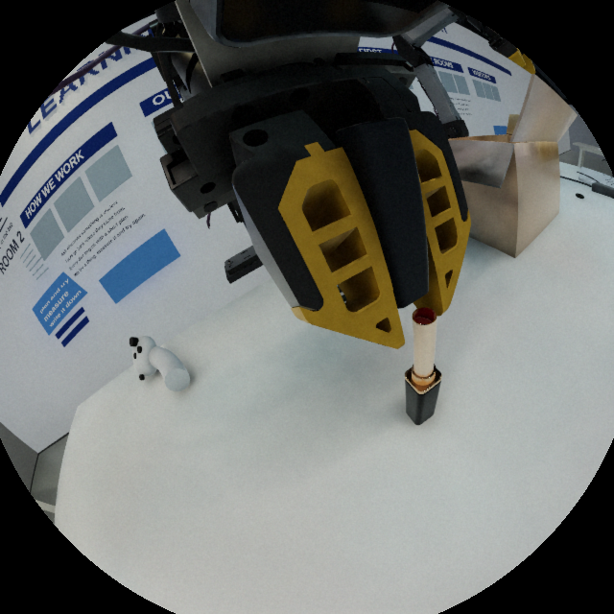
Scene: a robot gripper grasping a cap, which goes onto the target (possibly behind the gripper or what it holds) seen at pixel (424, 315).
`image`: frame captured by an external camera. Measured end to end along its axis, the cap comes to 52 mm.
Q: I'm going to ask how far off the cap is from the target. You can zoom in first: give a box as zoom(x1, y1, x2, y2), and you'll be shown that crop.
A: zoom(300, 160, 470, 330)
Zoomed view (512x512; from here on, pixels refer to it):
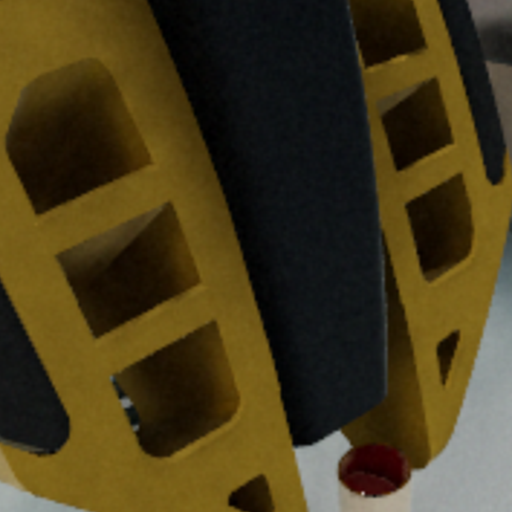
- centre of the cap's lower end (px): (307, 389)
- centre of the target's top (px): (374, 468)
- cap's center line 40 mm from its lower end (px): (243, 23)
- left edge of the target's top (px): (335, 471)
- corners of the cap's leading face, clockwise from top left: (218, 389), (314, 335), (399, 391), (296, 455)
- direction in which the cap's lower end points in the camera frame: [0.33, 0.73, 0.60]
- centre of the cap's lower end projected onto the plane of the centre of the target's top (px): (314, 453)
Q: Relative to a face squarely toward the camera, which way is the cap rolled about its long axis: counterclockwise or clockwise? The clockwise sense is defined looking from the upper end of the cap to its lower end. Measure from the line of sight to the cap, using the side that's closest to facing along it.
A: counterclockwise
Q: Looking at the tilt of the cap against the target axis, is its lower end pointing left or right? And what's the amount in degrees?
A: left, 1.5 deg
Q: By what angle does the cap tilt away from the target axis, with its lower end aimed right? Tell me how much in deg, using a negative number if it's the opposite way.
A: -1.5
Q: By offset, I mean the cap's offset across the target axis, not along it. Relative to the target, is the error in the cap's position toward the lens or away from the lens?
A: Away from the lens
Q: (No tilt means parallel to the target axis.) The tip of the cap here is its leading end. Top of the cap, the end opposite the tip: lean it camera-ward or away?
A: Away
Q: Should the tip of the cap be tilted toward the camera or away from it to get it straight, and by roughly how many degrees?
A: Toward the camera, 1.7°
